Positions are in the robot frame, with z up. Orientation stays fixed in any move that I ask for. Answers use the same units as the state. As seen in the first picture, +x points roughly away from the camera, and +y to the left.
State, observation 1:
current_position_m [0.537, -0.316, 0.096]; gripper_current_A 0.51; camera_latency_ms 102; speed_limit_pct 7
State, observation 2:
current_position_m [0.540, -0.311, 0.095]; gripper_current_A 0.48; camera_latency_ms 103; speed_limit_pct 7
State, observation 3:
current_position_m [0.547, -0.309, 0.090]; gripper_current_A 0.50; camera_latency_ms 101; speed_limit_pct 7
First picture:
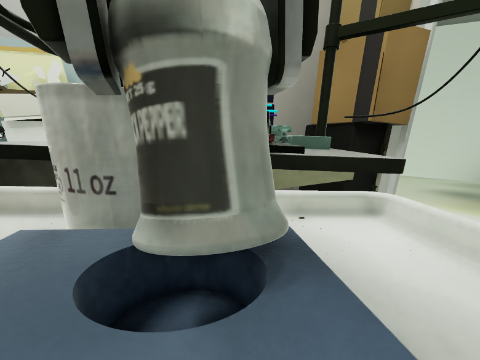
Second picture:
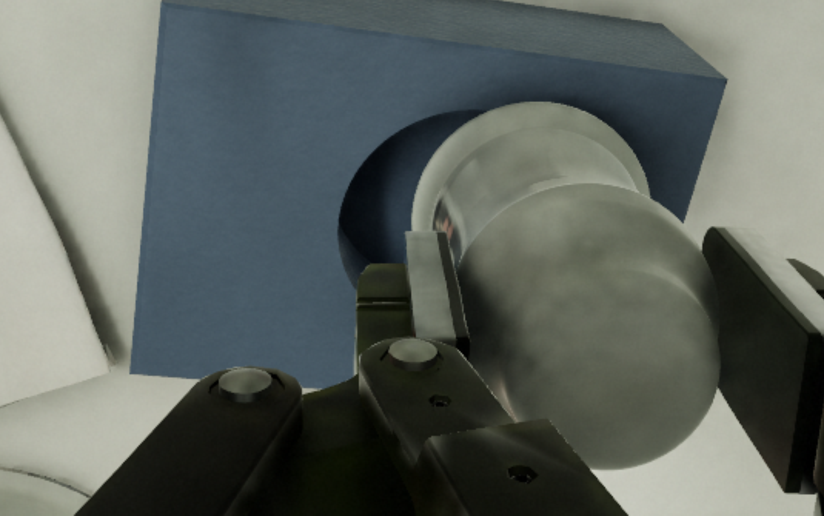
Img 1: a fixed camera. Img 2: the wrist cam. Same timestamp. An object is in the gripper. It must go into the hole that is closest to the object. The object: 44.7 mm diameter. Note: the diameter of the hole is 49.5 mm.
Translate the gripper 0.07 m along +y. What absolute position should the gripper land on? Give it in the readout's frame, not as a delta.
[0.547, -0.239, 0.090]
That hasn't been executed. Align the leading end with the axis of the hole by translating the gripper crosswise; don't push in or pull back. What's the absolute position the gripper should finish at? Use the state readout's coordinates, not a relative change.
[0.539, -0.299, 0.090]
